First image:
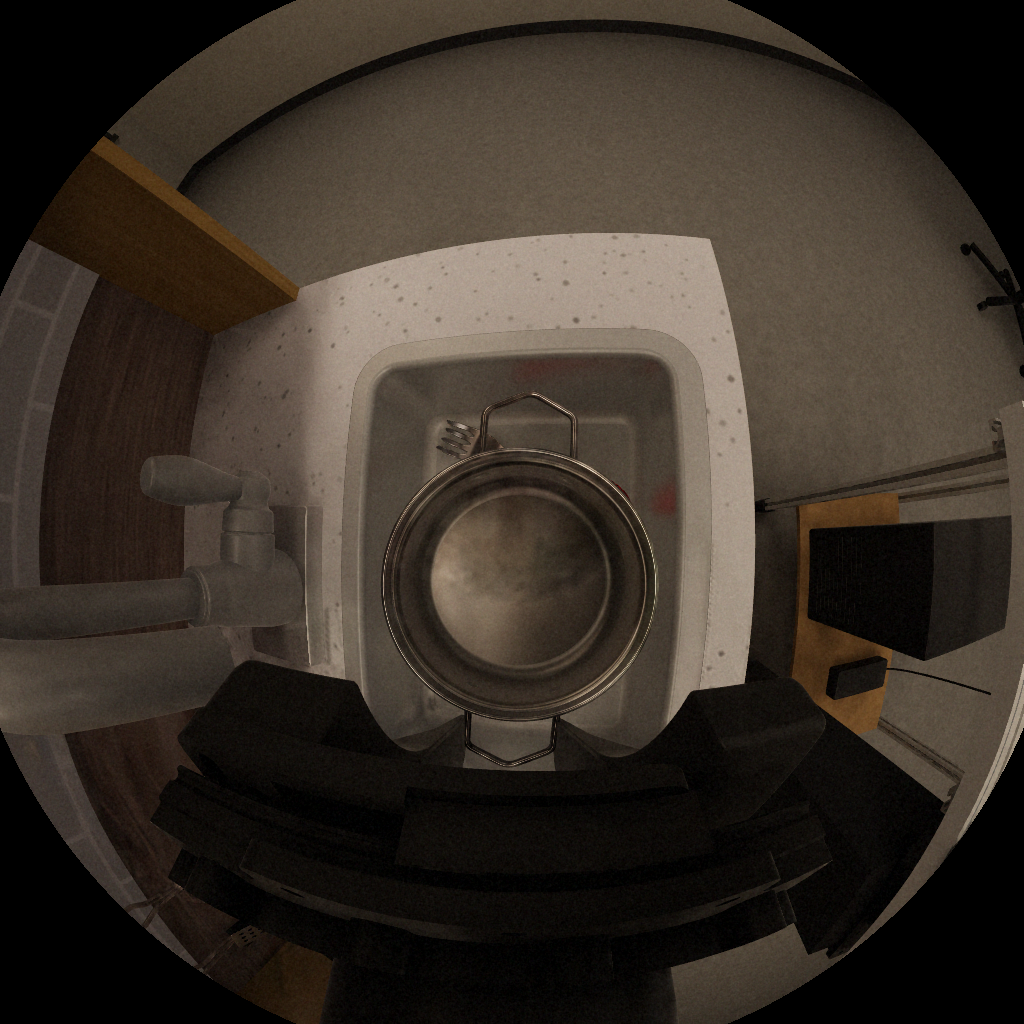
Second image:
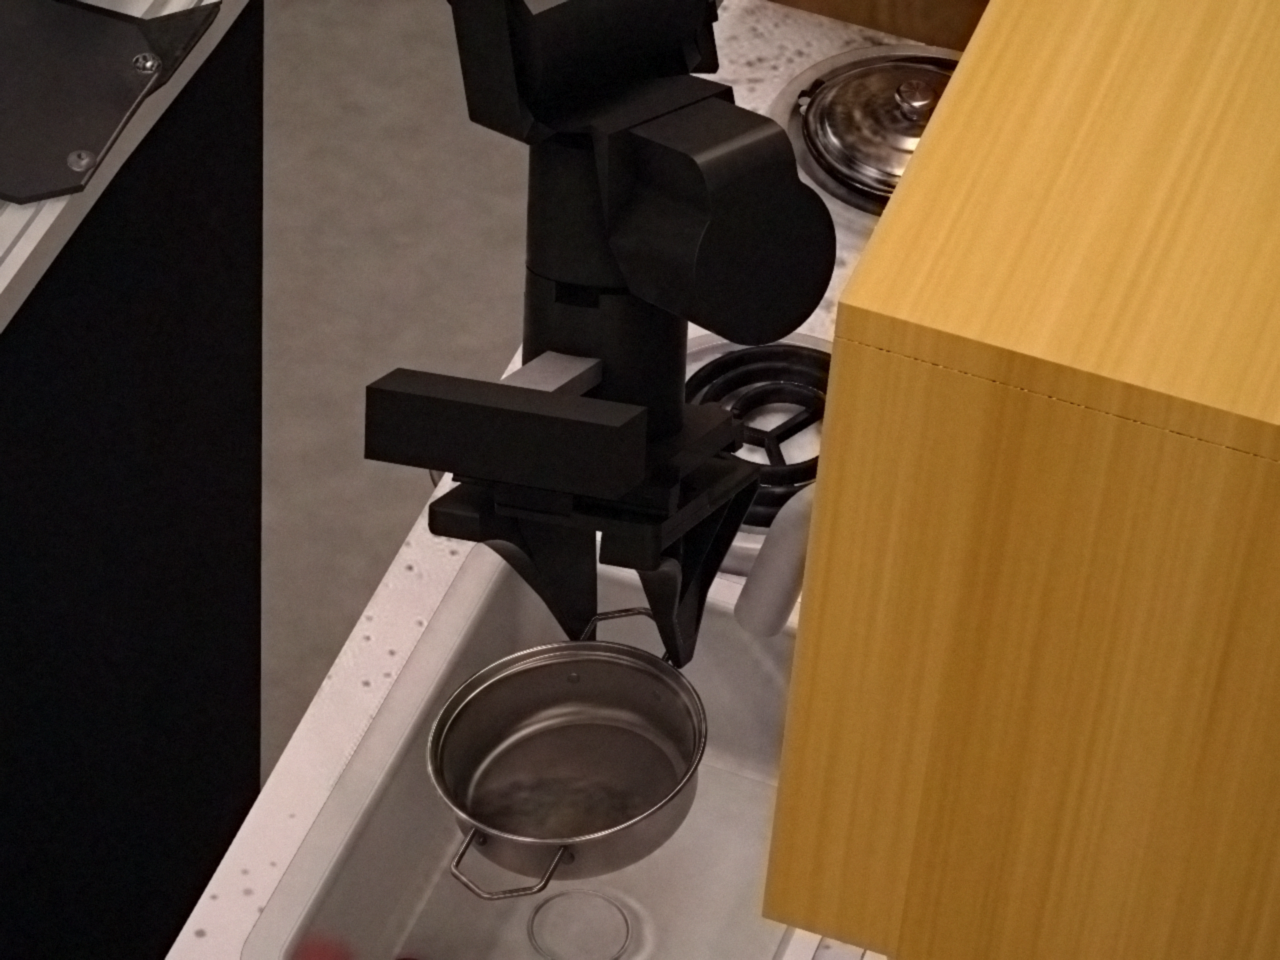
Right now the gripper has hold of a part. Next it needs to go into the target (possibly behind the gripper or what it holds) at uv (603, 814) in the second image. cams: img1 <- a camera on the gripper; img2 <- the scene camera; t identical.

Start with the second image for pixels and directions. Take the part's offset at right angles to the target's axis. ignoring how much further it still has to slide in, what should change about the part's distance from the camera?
make it farther

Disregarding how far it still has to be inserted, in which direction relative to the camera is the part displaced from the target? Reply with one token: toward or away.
toward

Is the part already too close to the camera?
Yes

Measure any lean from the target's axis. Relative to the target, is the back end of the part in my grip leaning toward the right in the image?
No

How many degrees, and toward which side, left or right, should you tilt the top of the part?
10.4 degrees, right

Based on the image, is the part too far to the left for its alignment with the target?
Yes

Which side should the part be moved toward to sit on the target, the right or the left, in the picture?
right
